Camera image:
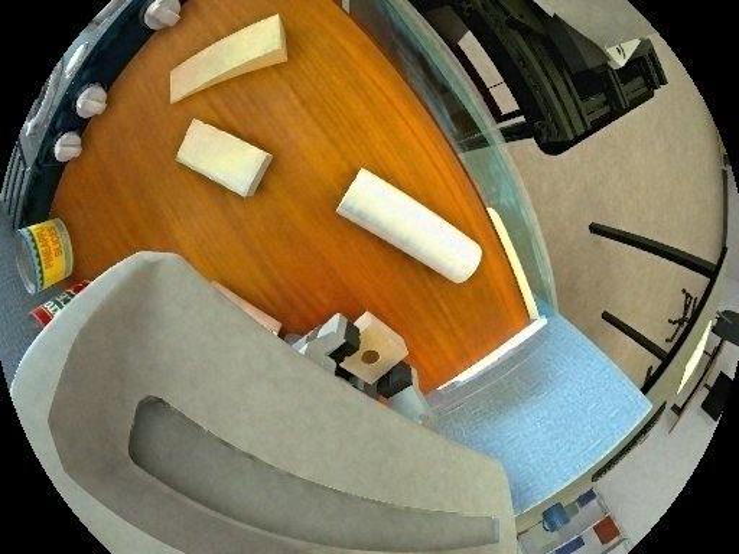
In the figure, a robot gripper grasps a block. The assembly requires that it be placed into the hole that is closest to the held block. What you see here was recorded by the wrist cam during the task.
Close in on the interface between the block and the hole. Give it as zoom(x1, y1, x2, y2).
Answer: zoom(300, 260, 450, 410)
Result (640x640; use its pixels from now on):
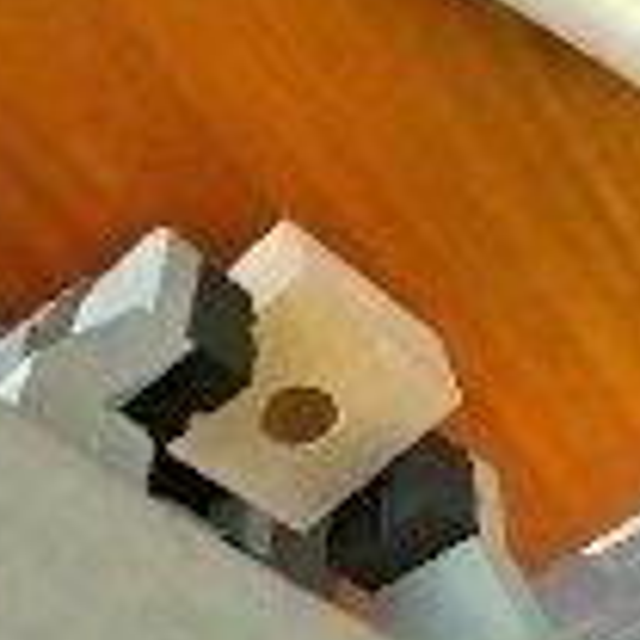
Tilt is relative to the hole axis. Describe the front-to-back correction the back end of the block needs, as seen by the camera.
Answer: Leaning toward the camera
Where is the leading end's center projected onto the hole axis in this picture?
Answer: (228, 447)
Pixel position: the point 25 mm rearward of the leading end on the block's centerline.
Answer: (350, 331)
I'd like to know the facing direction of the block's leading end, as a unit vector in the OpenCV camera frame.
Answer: [-0.68, 0.70, 0.20]
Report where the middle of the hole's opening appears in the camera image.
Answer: (197, 462)
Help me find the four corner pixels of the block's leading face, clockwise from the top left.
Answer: (134, 361), (292, 467), (302, 536), (130, 429)
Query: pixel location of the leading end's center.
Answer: (217, 450)
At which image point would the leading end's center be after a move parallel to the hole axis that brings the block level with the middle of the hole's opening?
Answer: (186, 465)
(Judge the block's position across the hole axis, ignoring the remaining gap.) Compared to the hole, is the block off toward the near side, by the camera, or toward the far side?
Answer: Toward the near side, 2 mm.
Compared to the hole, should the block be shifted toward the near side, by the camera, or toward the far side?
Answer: Toward the far side, 2 mm.
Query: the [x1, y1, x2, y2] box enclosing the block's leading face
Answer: [130, 361, 302, 536]
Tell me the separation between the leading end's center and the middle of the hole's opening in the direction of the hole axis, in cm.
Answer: 0.7 cm
